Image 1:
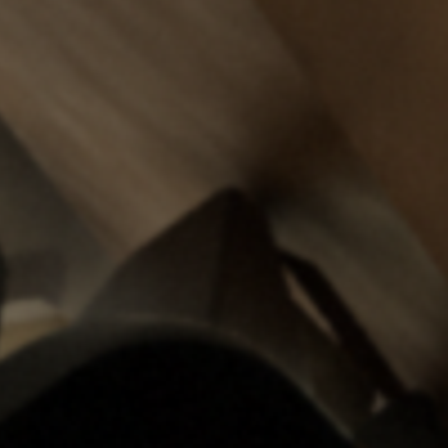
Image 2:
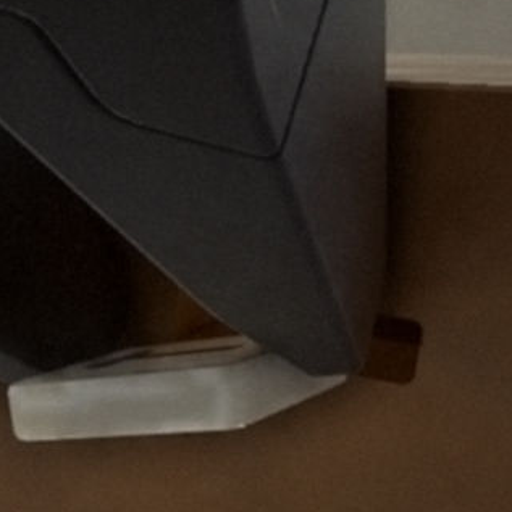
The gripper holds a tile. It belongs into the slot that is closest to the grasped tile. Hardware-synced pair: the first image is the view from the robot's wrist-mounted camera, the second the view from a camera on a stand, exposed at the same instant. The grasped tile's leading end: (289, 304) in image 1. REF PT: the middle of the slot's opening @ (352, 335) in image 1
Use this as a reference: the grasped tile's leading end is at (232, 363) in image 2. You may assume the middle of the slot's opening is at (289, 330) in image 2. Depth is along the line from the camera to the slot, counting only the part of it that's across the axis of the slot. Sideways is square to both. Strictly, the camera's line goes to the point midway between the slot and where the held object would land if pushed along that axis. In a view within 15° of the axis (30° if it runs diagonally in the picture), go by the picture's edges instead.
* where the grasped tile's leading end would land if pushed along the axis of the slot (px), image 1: (299, 290)
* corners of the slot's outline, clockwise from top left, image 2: (178, 280), (424, 320), (413, 387), (172, 339)
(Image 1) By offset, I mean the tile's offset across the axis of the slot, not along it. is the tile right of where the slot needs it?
no
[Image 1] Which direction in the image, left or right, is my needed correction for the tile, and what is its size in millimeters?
Right, 5.0 mm
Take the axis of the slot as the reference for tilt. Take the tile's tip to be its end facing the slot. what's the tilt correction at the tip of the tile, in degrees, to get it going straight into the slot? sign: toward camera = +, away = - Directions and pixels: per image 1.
+3.4°
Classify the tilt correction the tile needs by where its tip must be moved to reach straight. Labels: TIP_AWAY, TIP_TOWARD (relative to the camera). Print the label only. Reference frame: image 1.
TIP_TOWARD
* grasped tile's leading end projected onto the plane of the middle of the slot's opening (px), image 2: (239, 359)
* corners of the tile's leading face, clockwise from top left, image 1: (190, 216), (223, 218), (387, 392), (352, 387)
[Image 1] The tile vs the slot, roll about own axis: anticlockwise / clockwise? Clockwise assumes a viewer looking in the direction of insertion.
anticlockwise
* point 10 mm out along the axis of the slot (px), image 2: (233, 359)
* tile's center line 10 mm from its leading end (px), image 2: (174, 384)
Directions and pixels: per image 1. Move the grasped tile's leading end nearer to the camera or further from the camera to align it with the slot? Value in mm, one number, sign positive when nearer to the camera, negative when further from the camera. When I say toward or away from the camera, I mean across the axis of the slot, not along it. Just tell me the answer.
-0.5
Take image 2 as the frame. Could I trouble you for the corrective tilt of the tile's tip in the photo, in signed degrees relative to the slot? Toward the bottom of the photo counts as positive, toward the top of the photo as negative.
-3.8°
